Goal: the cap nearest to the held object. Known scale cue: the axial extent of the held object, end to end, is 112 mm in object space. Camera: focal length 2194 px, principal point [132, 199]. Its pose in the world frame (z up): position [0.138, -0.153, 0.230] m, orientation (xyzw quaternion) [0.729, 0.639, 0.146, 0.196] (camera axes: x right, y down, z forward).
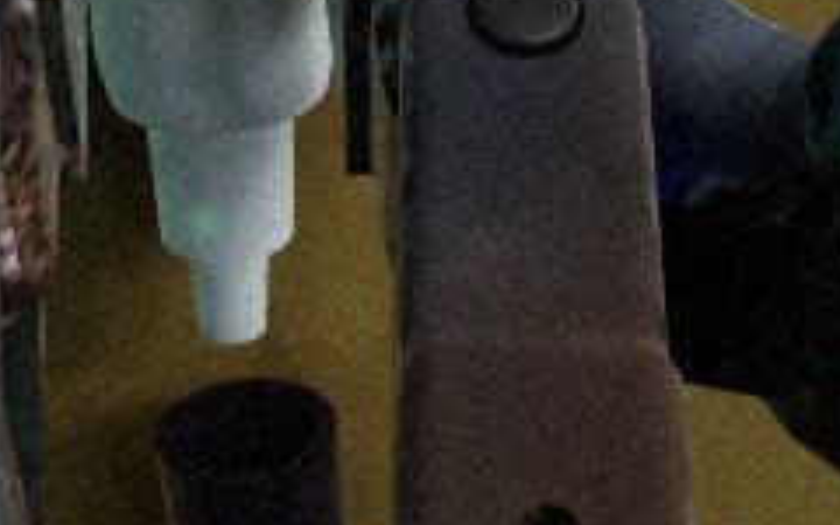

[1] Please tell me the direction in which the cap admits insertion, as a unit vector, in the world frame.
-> [1.00, 0.00, 0.00]
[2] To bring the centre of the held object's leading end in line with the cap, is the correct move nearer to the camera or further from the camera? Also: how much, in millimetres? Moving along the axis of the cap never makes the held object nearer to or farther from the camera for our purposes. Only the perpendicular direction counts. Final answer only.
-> further, 0.1 mm
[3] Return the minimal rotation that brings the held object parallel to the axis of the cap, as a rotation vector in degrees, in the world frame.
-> [0, 0, 4]
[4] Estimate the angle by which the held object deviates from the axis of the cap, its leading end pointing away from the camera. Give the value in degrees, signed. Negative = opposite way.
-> 1
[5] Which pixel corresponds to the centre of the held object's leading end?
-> [232, 326]
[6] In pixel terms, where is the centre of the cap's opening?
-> [244, 428]
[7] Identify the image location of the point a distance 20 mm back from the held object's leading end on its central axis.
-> [218, 89]
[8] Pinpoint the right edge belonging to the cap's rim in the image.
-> [319, 418]
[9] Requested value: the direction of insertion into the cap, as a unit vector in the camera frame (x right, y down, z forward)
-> [0.14, 0.88, 0.46]
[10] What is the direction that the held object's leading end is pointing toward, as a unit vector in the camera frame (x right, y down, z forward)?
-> [0.07, 0.88, 0.48]
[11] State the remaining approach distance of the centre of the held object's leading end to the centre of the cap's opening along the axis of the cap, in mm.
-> 9.4 mm
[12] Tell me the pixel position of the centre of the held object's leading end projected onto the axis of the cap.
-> [230, 326]
